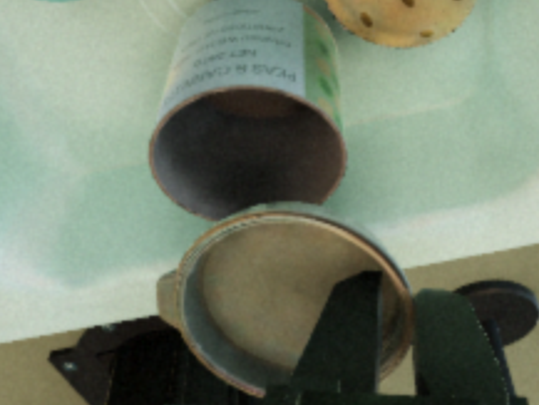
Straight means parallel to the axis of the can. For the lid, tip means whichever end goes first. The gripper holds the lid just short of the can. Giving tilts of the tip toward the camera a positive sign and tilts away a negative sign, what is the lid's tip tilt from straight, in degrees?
-14°

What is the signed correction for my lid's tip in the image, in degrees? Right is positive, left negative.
-11°

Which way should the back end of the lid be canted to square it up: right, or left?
It should be canted right.

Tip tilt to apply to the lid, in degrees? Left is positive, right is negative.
+11°

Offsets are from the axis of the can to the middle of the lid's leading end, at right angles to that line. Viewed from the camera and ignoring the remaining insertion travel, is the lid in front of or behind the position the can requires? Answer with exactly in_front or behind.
behind

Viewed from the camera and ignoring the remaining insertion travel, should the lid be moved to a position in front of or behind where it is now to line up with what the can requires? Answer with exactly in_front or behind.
in_front

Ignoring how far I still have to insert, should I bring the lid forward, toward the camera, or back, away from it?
I should bring it forward.

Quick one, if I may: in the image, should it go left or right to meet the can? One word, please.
left

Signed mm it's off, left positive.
-15.5 mm
